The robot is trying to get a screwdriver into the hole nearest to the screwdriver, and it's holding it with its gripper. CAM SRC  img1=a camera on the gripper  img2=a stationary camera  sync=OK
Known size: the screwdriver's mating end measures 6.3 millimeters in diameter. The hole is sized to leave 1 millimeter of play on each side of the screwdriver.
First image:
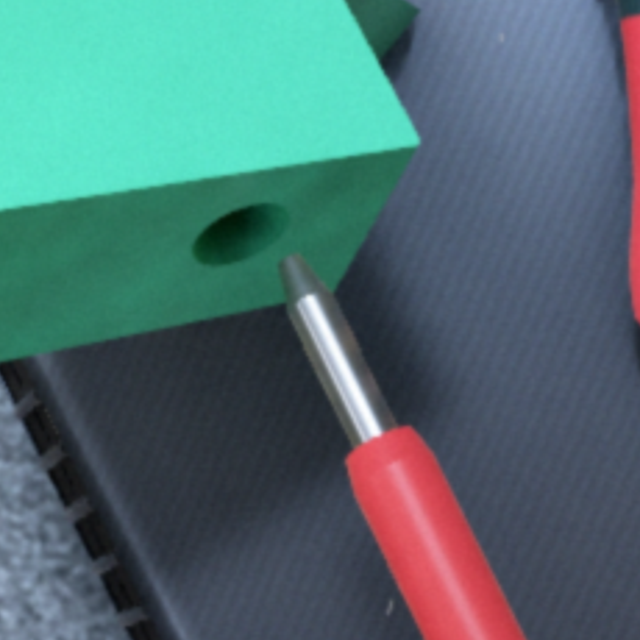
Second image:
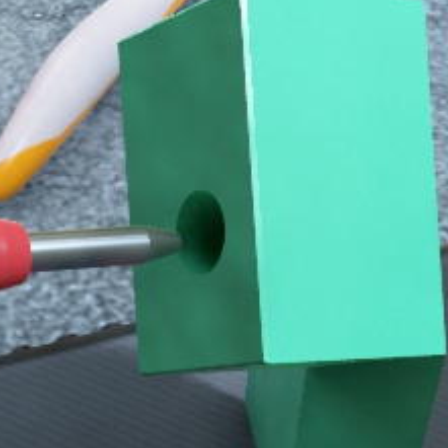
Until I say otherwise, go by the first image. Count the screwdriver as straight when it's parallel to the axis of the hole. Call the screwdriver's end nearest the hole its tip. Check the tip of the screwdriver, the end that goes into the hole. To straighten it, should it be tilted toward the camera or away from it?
Away from it
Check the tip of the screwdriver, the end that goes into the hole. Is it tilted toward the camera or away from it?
Toward the camera
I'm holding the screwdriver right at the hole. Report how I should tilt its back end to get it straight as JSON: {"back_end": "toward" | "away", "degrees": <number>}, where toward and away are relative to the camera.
{"back_end": "toward", "degrees": 5}
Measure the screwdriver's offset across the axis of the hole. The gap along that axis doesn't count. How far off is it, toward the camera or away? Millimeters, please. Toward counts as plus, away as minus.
+1.7 mm
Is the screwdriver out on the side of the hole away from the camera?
No
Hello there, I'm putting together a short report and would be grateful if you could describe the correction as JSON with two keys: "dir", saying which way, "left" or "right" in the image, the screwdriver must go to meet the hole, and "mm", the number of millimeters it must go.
{"dir": "left", "mm": 2.5}
